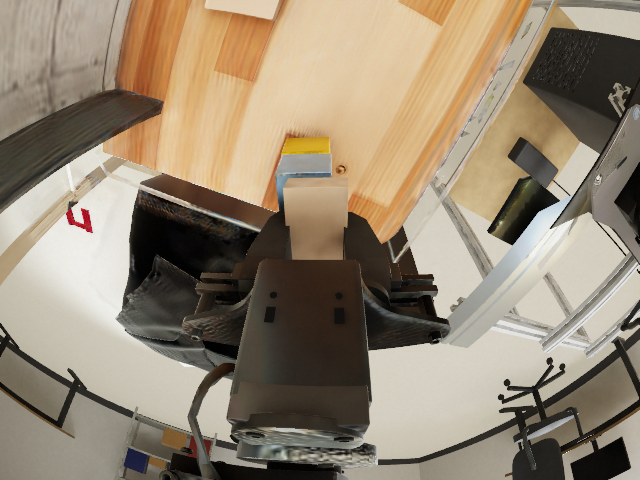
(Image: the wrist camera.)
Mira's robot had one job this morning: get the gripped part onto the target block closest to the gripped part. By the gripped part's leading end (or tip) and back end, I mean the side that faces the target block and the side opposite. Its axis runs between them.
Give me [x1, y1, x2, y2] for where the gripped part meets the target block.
[220, 130, 380, 290]
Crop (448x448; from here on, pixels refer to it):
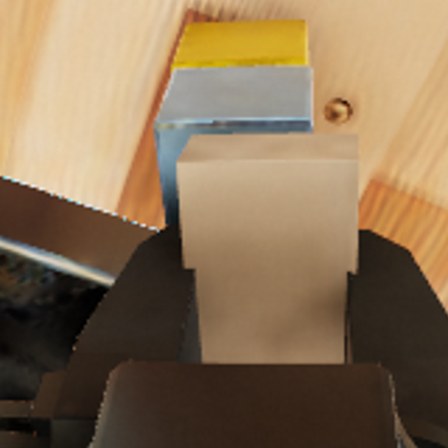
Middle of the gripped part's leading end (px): (277, 284)
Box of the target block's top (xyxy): [149, 118, 316, 376]
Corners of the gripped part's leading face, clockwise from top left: (191, 133), (359, 132), (349, 412), (210, 411)
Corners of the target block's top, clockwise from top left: (149, 122), (313, 118), (316, 375), (184, 376)
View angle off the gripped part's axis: 28.3°
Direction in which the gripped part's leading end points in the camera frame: [0.04, -0.50, 0.87]
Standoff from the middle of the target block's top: 7 mm
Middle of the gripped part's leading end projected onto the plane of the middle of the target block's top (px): (278, 263)
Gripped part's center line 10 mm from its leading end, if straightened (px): (275, 317)
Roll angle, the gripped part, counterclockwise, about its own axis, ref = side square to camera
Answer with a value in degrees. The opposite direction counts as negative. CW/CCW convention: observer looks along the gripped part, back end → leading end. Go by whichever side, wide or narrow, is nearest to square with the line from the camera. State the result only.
+5.1
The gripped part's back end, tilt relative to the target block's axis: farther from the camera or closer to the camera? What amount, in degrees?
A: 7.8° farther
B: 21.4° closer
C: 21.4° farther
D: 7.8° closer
D
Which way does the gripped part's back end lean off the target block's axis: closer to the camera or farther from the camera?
Closer
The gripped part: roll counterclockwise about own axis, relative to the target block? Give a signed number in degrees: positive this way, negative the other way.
-0.9
